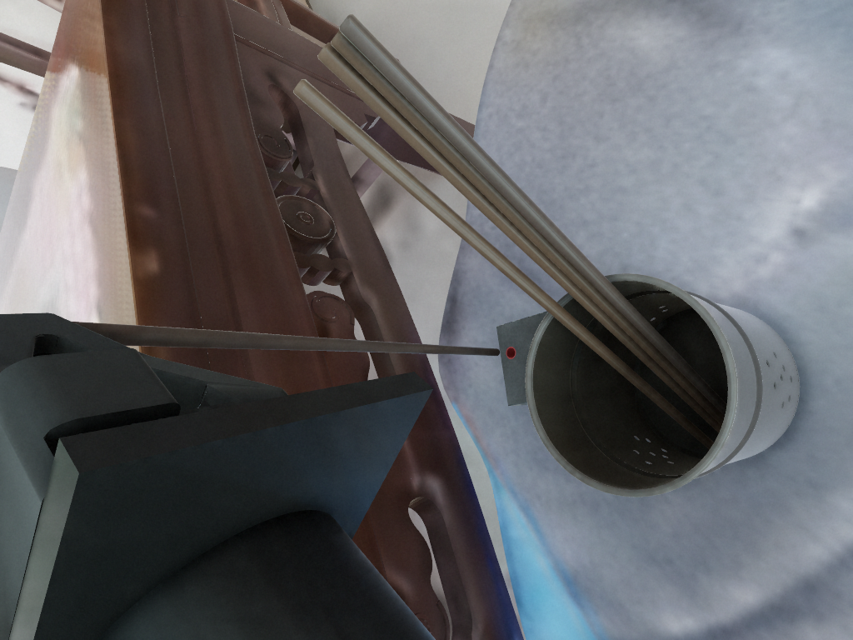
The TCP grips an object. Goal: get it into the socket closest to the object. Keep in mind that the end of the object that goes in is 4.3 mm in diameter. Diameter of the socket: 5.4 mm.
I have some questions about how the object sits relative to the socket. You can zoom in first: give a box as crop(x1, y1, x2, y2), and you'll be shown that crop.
crop(450, 290, 550, 390)
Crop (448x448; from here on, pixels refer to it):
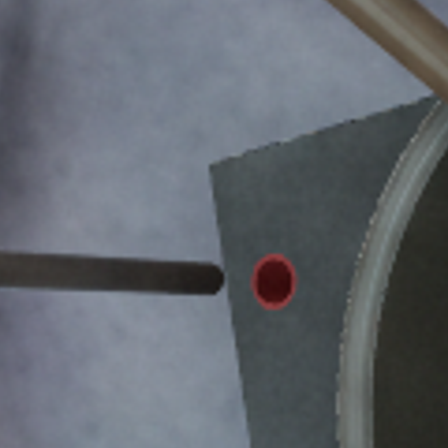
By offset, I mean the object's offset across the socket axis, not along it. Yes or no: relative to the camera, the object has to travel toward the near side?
Yes
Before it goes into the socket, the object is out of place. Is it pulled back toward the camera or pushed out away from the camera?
Pushed out
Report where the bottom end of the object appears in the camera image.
[214, 279]
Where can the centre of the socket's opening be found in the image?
[273, 281]
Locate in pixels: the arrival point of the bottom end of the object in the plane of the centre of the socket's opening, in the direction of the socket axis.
[256, 281]
